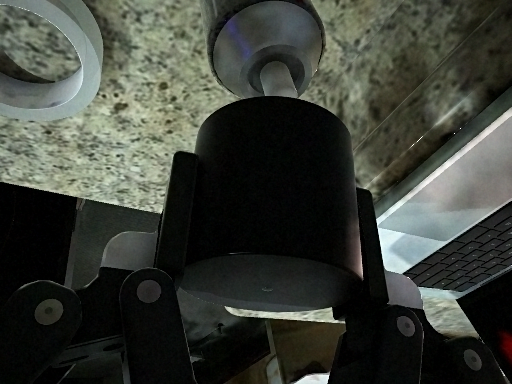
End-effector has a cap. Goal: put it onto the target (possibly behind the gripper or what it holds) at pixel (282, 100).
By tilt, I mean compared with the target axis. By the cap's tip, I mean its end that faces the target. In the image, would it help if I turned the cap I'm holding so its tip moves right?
No
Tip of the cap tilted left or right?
Right
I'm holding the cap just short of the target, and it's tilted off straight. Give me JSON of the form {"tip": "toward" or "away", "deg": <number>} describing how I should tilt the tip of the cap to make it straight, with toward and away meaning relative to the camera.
{"tip": "away", "deg": 4}
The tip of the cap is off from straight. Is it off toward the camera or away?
toward
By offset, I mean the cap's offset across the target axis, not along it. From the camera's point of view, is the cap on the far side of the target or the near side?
The near side
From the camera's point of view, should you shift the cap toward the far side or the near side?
The far side
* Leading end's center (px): (273, 150)
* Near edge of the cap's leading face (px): (253, 96)
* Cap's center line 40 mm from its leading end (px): (267, 264)
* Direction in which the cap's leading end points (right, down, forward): [0.06, -0.86, 0.51]
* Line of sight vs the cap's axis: 53°
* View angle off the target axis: 40°
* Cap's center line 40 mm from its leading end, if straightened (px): (301, 254)
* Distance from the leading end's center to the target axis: 9.0 mm
